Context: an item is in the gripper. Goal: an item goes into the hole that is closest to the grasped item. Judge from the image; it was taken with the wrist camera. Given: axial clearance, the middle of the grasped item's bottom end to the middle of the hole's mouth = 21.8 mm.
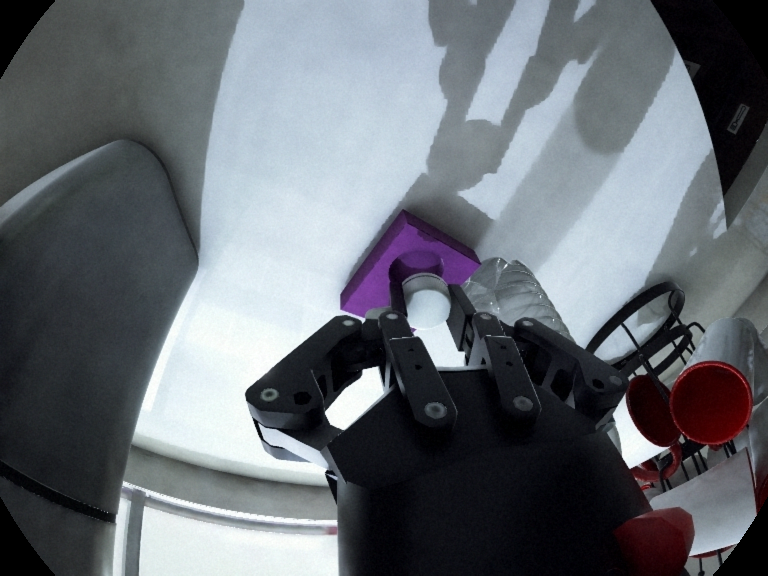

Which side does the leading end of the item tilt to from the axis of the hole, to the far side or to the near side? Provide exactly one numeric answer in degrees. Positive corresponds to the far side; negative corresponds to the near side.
11

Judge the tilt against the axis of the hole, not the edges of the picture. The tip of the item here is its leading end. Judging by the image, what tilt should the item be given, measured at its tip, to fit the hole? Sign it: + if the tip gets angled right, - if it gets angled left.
-3°

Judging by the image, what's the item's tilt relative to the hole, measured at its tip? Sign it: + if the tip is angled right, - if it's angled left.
3°
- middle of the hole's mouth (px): (416, 271)
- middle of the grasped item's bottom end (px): (423, 295)
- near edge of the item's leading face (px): (417, 273)
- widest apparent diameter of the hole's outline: 57 px
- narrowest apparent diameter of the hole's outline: 43 px
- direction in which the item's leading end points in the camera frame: [0.00, -0.54, 0.84]
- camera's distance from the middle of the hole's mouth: 19.2 cm
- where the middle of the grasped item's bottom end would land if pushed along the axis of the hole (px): (416, 271)
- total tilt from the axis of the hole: 12°
